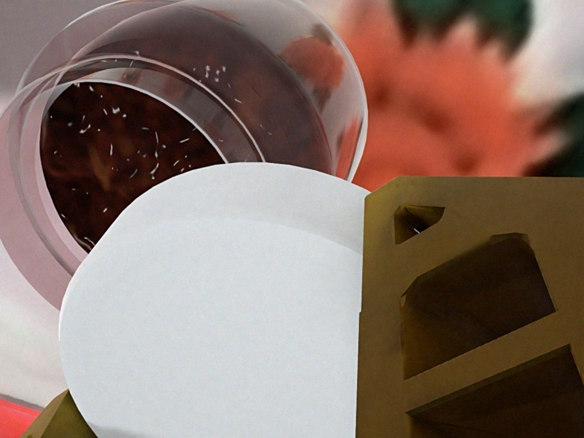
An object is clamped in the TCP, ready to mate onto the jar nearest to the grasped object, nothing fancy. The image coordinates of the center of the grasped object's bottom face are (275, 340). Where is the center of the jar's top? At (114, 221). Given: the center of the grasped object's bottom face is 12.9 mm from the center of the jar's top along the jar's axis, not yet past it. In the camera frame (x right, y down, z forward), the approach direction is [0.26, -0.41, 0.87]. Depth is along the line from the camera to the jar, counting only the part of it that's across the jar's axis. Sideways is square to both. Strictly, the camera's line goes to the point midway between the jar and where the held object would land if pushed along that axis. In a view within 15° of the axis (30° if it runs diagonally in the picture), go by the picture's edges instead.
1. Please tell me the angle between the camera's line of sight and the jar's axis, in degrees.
40°
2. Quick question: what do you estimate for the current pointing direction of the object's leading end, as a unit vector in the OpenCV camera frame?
[0.19, -0.50, 0.85]
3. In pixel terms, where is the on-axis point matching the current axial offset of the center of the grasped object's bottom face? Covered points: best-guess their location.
(70, 258)
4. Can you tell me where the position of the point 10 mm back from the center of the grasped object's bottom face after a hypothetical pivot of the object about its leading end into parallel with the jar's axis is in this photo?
(253, 385)
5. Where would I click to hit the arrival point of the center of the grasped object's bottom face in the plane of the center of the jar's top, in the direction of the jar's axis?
(297, 294)
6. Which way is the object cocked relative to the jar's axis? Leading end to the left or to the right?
Left
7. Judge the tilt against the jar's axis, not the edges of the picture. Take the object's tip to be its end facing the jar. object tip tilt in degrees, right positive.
-6
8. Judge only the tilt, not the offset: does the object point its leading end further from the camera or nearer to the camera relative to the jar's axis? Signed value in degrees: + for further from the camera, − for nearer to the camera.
-2
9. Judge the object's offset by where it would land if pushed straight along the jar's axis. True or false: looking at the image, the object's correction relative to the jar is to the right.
False
